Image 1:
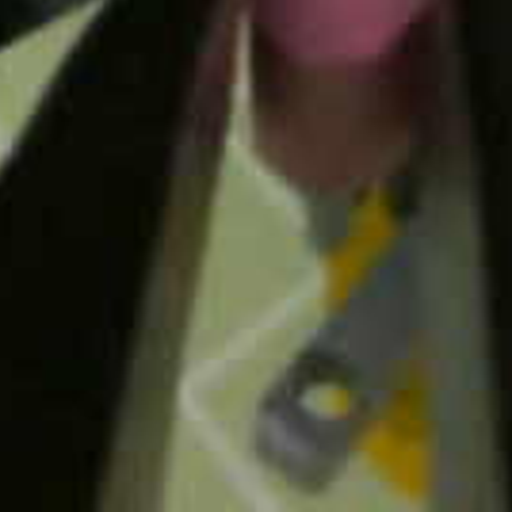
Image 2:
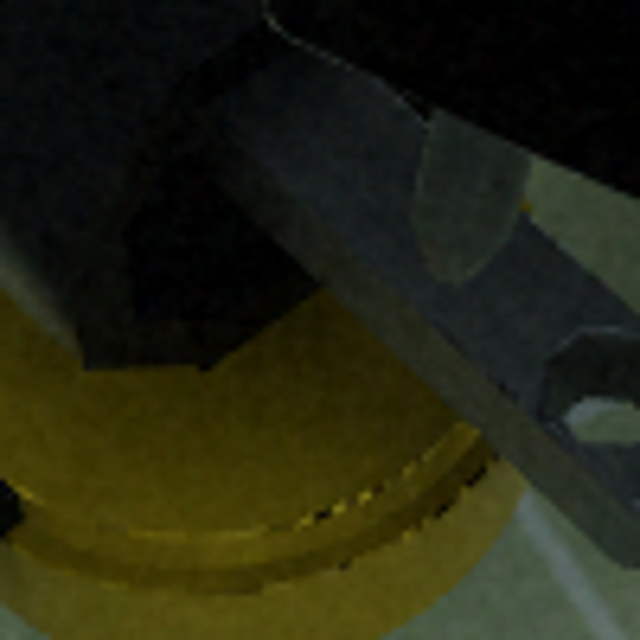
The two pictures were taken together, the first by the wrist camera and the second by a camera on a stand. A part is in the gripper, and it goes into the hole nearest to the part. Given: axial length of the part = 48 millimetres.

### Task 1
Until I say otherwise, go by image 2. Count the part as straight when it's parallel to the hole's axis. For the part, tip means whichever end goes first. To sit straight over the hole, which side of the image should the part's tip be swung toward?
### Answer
Right

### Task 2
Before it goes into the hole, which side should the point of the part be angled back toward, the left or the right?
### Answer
It should be angled back toward the right.

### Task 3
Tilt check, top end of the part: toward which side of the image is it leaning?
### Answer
Right

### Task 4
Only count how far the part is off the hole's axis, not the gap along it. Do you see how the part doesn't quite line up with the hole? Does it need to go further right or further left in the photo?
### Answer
It needs to go further right.

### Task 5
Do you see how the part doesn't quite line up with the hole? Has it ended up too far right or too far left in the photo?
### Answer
It's ended up too far left.

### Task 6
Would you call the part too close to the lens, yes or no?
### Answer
No

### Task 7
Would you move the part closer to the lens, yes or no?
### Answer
Yes
